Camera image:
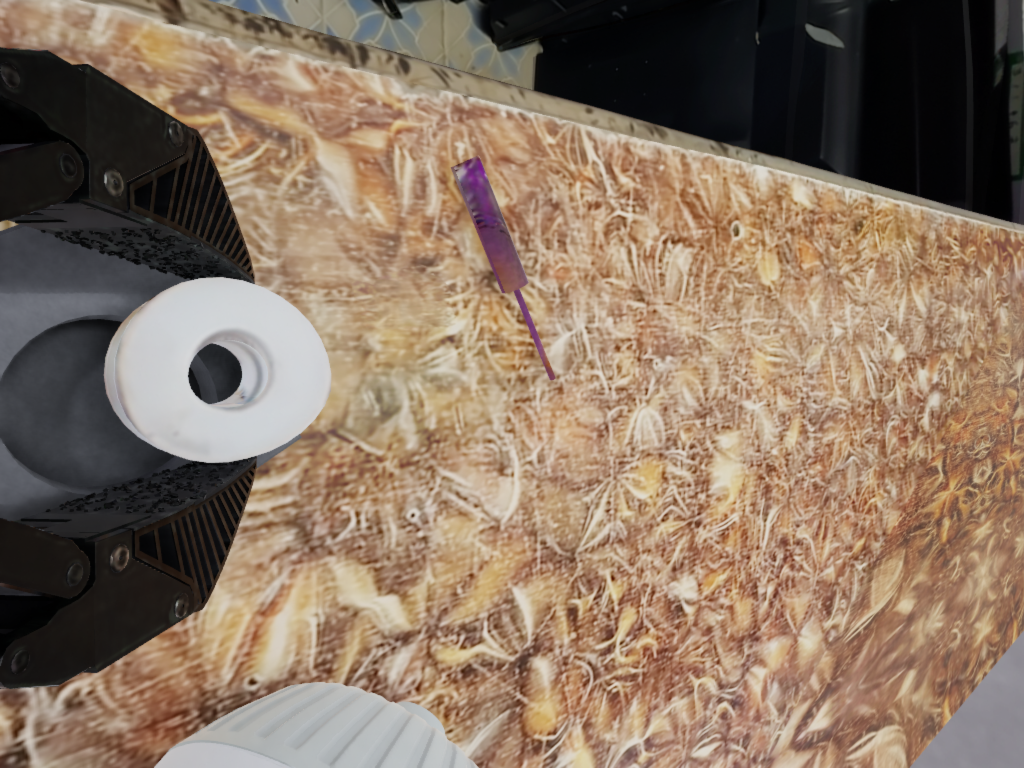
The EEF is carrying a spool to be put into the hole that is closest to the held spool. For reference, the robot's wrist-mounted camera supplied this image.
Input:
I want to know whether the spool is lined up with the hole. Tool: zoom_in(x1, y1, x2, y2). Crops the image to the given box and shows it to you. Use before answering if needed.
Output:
zoom_in(0, 158, 610, 768)
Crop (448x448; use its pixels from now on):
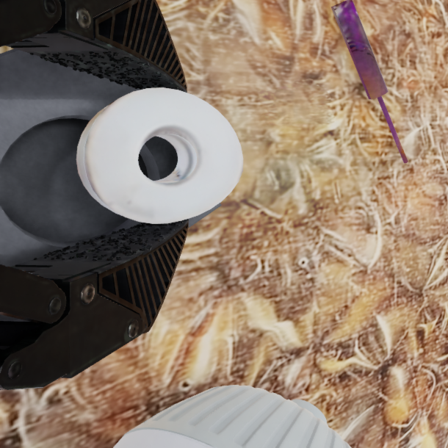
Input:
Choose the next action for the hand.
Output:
Tilt the spool's rear end 4° right, pivoting on its leading end. Move the spool 23.6 mm left and 9.5 mm down in the image. Then guide it straight in.
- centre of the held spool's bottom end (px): [153, 159]
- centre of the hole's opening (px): [86, 183]
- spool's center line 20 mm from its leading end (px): [164, 159]
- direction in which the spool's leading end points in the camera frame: [-0.58, -0.01, 0.81]
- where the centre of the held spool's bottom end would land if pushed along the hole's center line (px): [150, 159]
